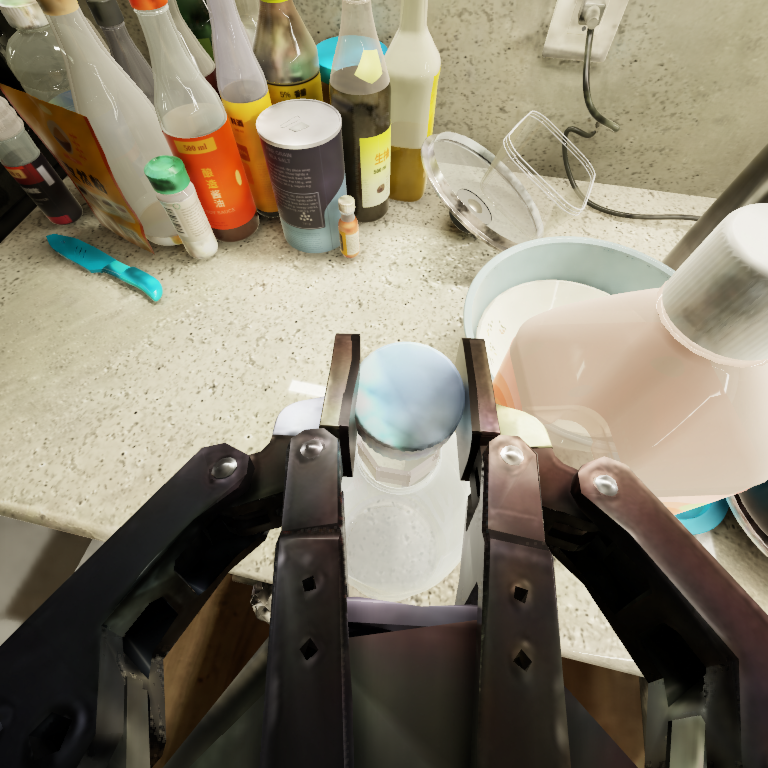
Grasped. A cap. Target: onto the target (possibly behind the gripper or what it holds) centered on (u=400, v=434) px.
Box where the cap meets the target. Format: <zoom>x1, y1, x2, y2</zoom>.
<zoom>280, 290, 460, 470</zoom>
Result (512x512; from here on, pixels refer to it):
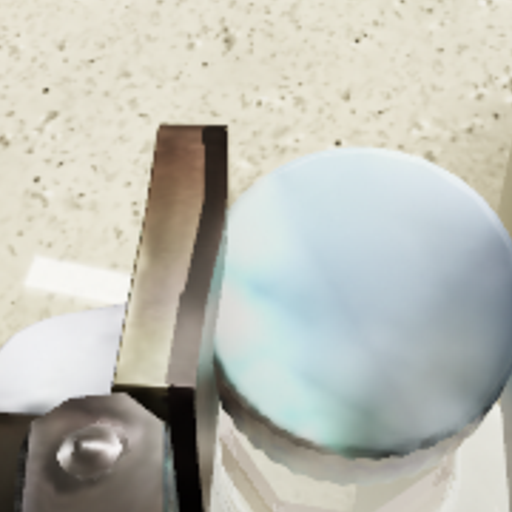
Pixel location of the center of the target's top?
(342,410)
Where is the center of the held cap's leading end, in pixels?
(354,336)
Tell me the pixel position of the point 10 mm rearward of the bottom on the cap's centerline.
(359,307)
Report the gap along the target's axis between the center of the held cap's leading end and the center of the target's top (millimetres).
5 mm
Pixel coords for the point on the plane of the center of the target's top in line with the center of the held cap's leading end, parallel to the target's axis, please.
(352,357)
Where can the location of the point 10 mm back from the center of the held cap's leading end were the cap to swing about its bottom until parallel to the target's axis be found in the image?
(359,292)
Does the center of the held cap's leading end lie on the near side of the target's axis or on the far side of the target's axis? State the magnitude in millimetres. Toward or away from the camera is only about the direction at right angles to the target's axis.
Far side, 6 mm
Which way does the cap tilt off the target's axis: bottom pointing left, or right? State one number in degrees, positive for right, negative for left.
-1
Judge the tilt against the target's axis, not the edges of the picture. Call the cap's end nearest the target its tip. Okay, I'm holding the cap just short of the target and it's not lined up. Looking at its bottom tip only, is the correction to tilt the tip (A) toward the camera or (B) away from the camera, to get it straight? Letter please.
A
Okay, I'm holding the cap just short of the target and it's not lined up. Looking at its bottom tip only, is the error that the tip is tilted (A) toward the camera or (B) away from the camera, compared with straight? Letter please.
B
